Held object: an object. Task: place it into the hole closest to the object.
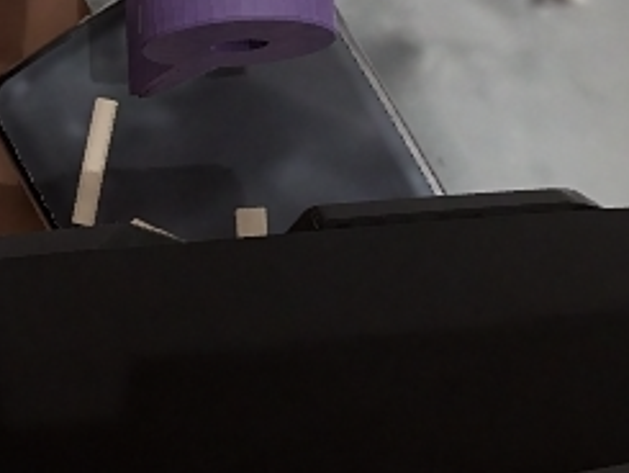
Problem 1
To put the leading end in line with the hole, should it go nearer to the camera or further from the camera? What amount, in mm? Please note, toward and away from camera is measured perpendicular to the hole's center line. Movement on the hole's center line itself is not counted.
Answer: 1.6 mm nearer
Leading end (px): [250, 208]
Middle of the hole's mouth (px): [239, 46]
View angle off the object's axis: 89.8°
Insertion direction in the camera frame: [-0.08, -0.99, -0.10]
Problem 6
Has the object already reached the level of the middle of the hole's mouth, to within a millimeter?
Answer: No
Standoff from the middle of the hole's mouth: 26.1 mm
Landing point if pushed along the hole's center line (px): [237, 48]
